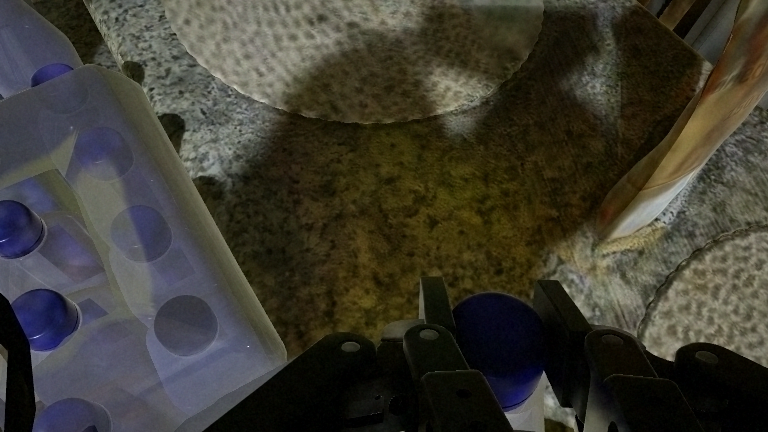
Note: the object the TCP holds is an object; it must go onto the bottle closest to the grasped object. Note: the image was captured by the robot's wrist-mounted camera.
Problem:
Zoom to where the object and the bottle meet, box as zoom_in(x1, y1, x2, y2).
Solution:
zoom_in(350, 182, 600, 432)
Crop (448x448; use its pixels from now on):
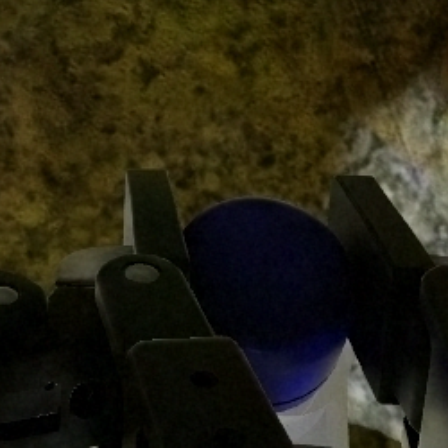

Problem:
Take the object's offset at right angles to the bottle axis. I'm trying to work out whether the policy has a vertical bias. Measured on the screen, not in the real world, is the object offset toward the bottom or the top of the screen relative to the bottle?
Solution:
Top

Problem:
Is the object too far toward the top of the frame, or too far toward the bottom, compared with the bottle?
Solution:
Too far toward the top

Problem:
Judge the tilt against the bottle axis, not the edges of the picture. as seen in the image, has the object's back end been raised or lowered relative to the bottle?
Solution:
it's been raised.

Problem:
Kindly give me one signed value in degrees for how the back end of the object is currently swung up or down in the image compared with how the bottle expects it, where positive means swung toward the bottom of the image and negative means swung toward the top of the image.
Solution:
-13.1°

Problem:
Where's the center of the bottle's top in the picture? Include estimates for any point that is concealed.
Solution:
(280,338)

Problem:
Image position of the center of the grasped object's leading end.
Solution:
(247,326)

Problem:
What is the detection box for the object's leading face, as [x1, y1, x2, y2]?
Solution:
[158, 247, 337, 415]

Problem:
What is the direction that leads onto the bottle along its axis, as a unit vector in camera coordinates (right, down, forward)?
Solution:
[-0.09, 0.48, 0.87]

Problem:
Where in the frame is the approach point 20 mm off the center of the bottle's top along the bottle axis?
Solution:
(318,311)

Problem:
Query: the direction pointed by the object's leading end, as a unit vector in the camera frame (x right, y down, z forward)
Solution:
[0.01, 0.67, 0.75]

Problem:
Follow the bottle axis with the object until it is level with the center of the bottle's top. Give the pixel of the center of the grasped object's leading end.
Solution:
(240,332)
